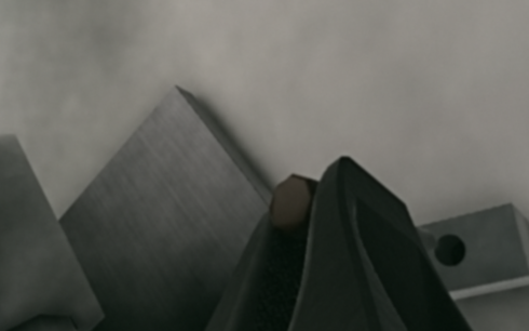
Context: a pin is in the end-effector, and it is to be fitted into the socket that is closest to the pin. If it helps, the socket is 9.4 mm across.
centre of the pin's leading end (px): (435, 244)
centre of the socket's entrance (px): (449, 250)
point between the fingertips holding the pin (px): (331, 209)
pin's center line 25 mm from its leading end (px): (385, 230)
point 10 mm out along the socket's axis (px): (440, 246)
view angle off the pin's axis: 30°
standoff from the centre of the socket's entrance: 10 mm
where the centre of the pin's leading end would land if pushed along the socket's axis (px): (444, 247)
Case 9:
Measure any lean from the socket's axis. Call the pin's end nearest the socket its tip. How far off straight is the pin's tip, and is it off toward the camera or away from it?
12°, toward the camera
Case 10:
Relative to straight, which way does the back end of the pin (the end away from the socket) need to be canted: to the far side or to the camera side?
Camera side
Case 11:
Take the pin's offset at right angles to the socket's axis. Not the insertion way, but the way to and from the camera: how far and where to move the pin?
2 mm closer to the camera
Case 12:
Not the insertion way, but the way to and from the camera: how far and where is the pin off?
2 mm too far from the camera
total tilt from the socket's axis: 12°
